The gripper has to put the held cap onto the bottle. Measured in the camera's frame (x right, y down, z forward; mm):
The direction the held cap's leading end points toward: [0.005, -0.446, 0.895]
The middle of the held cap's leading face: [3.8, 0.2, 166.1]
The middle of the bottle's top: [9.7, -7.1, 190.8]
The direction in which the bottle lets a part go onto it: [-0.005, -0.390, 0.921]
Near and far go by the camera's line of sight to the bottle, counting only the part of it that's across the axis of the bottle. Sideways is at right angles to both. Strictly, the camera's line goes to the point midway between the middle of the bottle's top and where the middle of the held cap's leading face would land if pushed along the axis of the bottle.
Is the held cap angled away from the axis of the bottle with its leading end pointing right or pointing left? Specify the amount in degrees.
Right, 1.0°
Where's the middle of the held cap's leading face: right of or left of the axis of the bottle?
Left
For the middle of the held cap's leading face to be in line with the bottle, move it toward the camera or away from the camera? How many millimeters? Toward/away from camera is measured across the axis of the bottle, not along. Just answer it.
Away, 3.6 mm
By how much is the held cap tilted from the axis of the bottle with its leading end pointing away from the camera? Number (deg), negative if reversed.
-3.4
